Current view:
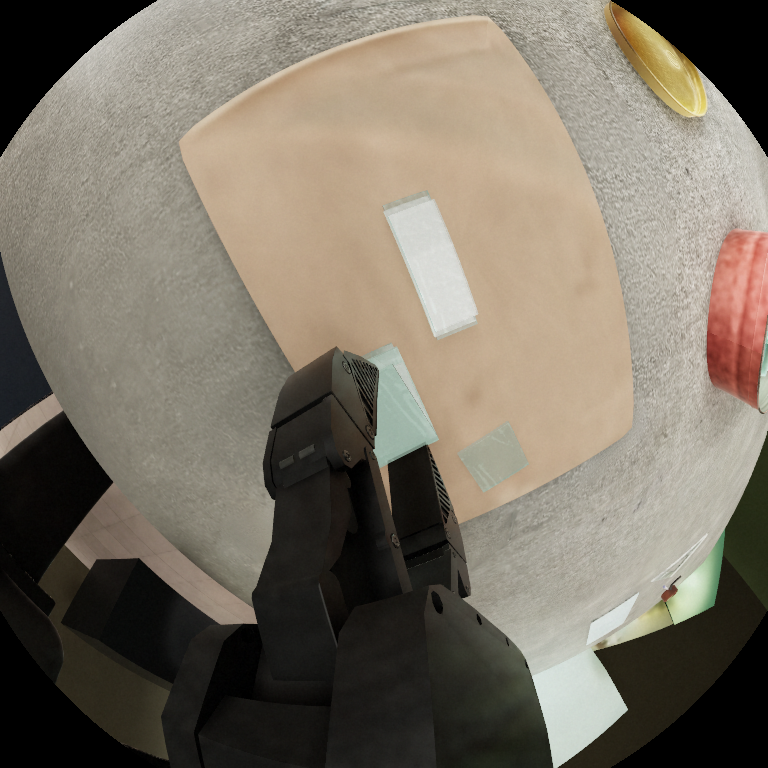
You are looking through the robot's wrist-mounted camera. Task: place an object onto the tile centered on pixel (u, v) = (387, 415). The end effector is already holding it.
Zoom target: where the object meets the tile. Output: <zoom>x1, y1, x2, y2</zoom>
<zoom>270, 310, 480, 520</zoom>
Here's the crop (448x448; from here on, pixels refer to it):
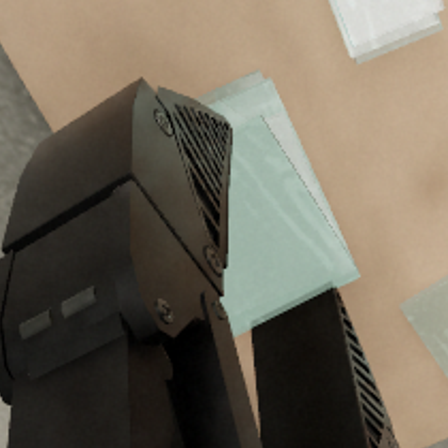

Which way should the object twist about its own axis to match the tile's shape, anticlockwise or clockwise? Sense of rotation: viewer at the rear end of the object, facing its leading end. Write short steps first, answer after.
Across its leading end, its midline runs from [173, 271] to [312, 195]
Matched to the tile, that would run from [168, 263] to [316, 203]
So it's rolled about 7° anticlockwise
Answer: Clockwise

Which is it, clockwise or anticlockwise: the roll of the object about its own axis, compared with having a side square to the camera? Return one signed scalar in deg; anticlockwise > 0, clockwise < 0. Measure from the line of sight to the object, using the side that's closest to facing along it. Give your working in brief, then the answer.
Across its leading end, its midline runs from [173, 271] to [312, 195]
Square to the camera, that would run from [159, 237] to [322, 231]
So it's rolled about 30° anticlockwise
Answer: 30

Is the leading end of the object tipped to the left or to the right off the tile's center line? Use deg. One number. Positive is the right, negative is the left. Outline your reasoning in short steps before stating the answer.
Leading end at [241, 234]
10 mm back along its center line: [241, 253]
If it were straight, that would be at [243, 253]
The difference has a component of 2.2 px to the left
At about 3.91 px/mm, that's 2.2 / 3.91 = 0.6 mm
Its rear end leans asin(0.6 / 10) = 3° that way, so its leading end points to the right
Answer: 3

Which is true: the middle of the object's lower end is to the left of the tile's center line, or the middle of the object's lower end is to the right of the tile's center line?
Left

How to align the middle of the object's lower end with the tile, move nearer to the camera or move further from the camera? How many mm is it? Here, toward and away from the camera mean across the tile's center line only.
Further, 5.4 mm

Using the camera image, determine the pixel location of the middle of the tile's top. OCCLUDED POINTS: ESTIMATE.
[251, 225]

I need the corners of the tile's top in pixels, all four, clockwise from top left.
[139, 178], [285, 112], [353, 266], [221, 321]

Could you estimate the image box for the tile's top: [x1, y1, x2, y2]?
[139, 112, 353, 321]

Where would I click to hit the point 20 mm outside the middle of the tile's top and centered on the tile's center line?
[257, 260]

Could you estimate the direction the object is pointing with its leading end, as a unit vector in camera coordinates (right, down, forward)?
[-0.02, -0.38, 0.93]

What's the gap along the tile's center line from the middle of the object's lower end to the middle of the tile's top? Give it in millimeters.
14.3 mm

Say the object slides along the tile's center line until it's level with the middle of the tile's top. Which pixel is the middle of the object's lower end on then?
[237, 211]

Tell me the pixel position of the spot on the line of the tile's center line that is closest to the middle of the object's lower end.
[255, 249]

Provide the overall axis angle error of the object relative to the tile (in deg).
3°
